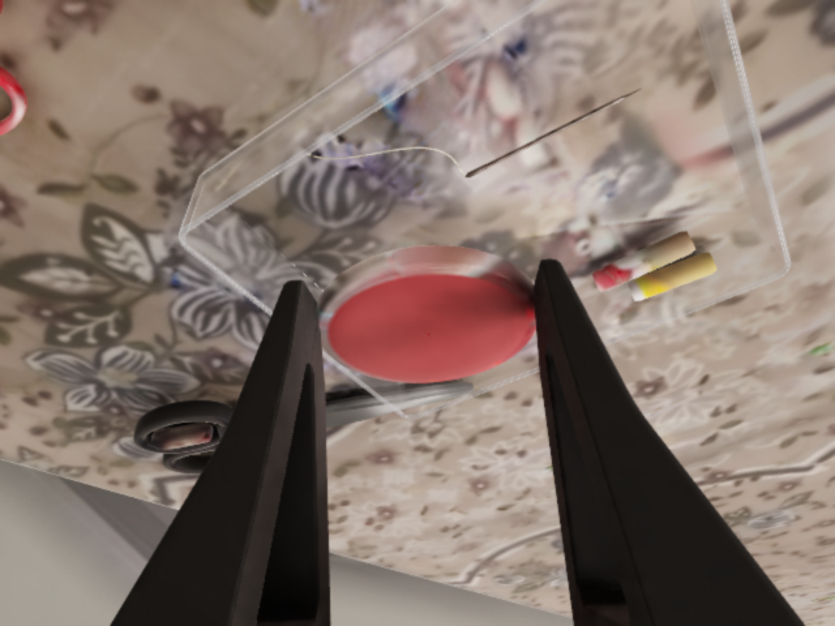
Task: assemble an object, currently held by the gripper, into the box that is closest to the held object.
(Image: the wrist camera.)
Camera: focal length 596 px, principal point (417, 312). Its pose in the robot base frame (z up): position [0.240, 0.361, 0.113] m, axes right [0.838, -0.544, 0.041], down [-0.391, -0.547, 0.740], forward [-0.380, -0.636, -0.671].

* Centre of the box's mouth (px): (500, 256)
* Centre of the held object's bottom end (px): (426, 312)
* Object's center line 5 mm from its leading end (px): (428, 332)
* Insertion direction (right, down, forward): [-0.04, -0.74, 0.67]
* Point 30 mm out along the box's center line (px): (522, 370)
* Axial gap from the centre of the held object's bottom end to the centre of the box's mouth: 5.9 mm
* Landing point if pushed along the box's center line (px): (425, 293)
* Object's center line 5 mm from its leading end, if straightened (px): (428, 330)
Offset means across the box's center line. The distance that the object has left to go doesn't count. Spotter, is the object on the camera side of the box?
No
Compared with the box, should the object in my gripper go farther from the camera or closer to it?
It should go closer to the camera.
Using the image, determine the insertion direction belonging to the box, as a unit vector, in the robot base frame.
[0.00, 0.00, -1.00]
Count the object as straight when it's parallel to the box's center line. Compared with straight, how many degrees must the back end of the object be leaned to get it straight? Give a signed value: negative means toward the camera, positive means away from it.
-9°
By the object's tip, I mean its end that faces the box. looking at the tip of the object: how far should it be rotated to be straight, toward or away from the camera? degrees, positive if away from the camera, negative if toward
+9°
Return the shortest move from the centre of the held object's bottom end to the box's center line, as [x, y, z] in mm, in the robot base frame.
[18.9, 0.3, 0.0]
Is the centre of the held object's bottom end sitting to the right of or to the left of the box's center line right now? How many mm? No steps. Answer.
17.1 mm left
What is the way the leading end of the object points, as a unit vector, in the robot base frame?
[0.07, 0.14, -0.99]
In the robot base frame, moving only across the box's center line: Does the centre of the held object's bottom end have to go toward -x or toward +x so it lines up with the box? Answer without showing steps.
+x
